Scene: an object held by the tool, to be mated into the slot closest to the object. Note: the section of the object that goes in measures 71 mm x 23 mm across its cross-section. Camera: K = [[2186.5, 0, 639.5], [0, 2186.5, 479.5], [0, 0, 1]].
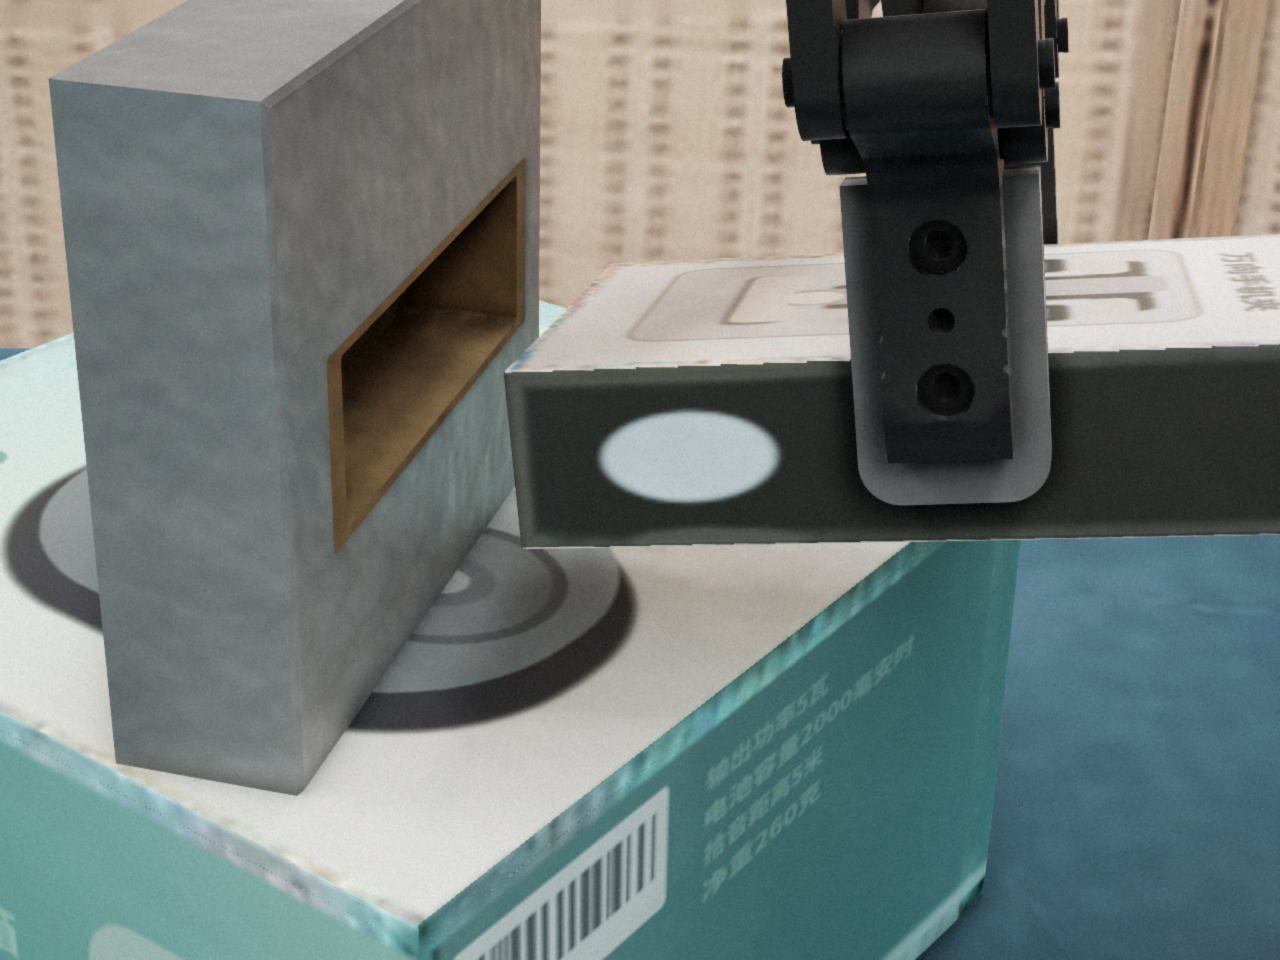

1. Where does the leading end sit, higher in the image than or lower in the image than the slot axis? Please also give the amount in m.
lower, 0.0052 m
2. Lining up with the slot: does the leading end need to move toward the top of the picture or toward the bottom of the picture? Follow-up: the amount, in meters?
up, 0.0052 m
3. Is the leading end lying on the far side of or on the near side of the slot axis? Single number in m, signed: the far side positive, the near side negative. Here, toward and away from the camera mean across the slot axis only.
-0.0013
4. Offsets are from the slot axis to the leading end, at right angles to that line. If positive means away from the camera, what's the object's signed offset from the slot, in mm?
-1.3 mm
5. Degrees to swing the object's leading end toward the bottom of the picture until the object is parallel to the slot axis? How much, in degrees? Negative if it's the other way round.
-10
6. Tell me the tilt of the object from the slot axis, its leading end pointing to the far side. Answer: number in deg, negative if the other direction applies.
-2
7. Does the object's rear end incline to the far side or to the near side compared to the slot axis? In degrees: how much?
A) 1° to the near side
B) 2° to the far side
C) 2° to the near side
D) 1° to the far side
B
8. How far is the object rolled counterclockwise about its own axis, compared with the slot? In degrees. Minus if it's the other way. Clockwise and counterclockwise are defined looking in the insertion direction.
-10
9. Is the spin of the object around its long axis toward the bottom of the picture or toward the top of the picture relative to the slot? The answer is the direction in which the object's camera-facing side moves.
up
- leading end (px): (569, 392)
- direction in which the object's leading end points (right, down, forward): [-0.98, 0.03, 0.19]
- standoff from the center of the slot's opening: 0.0201 m
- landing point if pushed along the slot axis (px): (431, 373)
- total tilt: 10°
